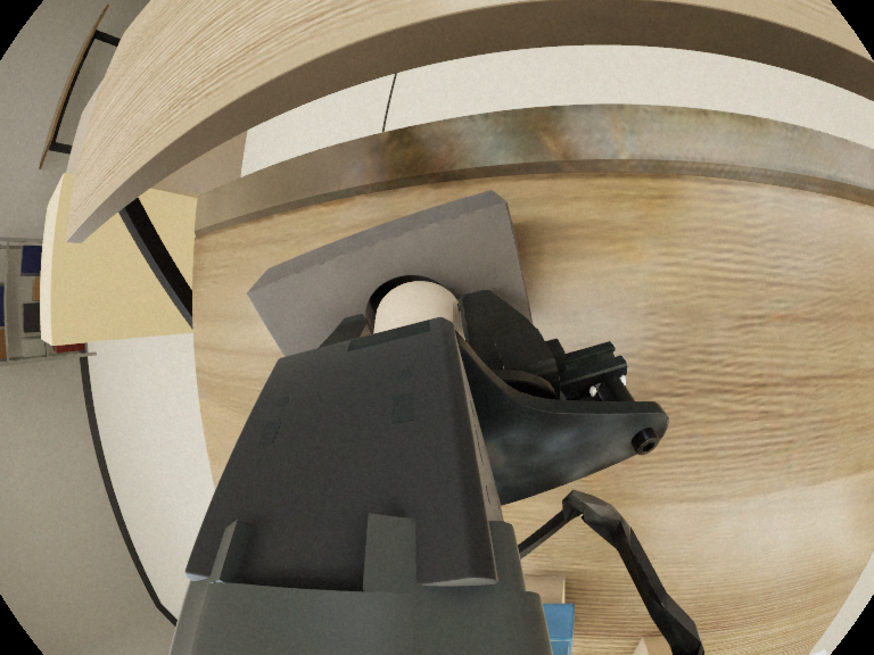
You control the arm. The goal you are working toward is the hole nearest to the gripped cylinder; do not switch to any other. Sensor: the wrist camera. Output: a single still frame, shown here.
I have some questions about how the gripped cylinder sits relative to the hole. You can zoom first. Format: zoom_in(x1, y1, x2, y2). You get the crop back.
zoom_in(310, 190, 510, 390)
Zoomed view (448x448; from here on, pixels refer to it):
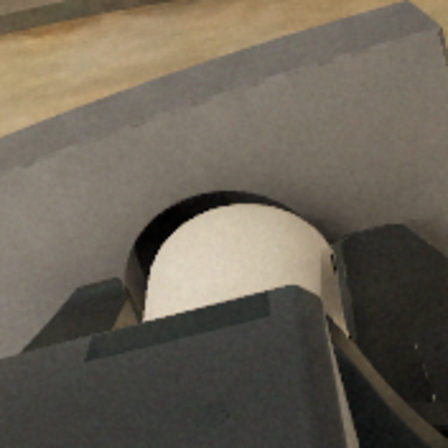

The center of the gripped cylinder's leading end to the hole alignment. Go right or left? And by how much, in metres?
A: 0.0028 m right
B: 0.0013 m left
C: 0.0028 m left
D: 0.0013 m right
C

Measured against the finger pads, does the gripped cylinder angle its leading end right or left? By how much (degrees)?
Hard to tell from this view: somewhere between 27° left and 47° right. A closer look or another angle would help.
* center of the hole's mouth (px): (226, 283)
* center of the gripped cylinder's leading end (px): (244, 288)
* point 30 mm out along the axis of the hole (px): (228, 399)
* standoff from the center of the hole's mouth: 0.0019 m
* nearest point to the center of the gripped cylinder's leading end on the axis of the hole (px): (227, 289)
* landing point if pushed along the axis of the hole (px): (244, 282)
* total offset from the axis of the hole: 0.0028 m
